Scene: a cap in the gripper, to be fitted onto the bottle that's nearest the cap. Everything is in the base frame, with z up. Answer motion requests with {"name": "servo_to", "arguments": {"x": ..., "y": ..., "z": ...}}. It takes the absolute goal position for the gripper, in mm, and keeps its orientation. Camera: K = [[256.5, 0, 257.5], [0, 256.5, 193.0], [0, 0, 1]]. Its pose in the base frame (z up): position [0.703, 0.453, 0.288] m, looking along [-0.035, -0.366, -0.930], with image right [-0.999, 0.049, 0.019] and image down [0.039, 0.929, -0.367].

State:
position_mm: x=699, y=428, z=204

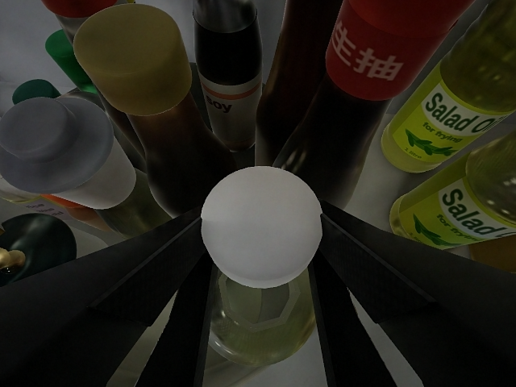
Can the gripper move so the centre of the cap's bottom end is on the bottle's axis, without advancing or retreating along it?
{"name": "servo_to", "arguments": {"x": 700, "y": 442, "z": 204}}
